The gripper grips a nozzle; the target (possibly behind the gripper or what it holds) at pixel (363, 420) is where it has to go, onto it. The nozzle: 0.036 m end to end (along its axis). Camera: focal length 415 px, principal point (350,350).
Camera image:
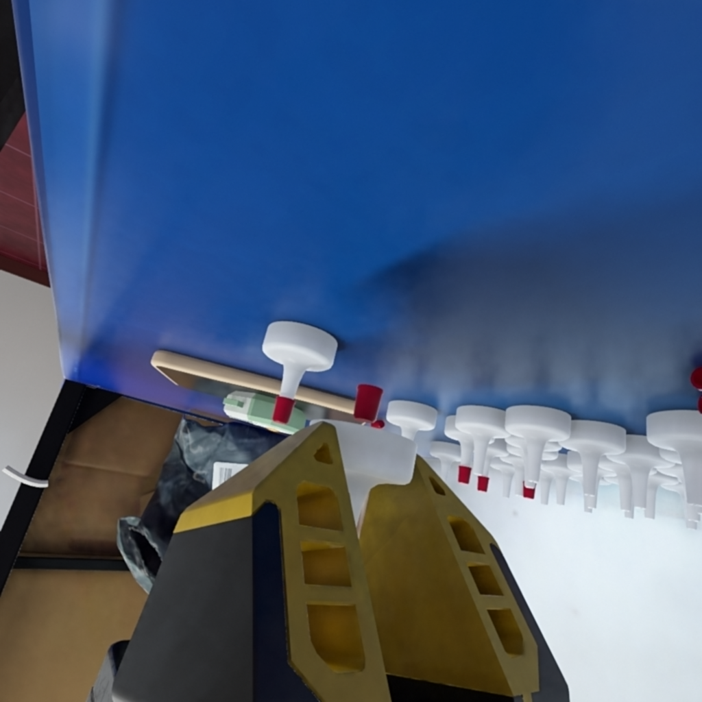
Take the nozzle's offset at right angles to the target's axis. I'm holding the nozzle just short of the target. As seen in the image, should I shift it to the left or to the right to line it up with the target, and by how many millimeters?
To the left, 0.6 mm
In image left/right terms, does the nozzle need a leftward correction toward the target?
Yes
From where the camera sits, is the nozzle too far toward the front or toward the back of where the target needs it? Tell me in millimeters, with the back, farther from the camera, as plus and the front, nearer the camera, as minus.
-3.6 mm
